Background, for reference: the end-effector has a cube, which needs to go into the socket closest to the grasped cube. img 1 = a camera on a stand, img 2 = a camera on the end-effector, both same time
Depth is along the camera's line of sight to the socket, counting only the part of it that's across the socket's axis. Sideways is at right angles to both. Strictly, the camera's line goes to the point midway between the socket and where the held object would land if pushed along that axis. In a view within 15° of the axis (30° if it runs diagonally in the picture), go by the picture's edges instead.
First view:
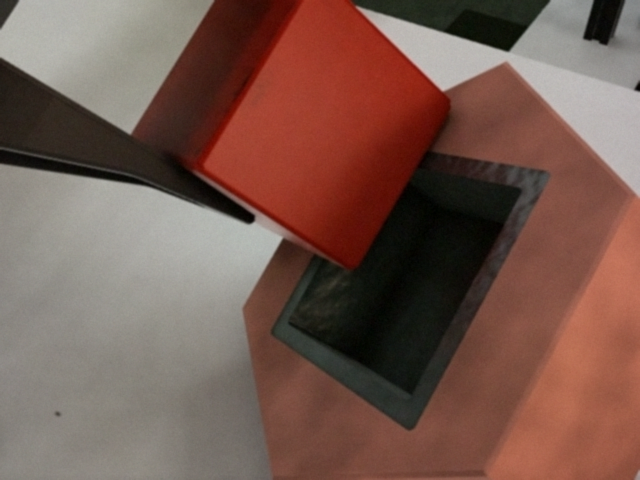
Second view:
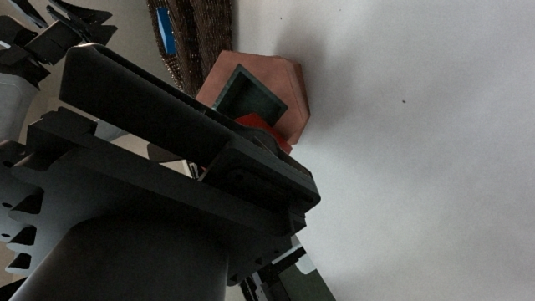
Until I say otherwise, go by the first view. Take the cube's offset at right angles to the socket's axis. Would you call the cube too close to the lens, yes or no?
No
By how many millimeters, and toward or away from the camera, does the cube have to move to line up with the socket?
36 mm toward the camera.
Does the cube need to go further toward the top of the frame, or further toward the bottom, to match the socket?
Further toward the bottom
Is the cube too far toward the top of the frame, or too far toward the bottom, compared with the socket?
Too far toward the top
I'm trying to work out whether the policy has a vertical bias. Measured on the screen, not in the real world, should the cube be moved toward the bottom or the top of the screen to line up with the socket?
Bottom
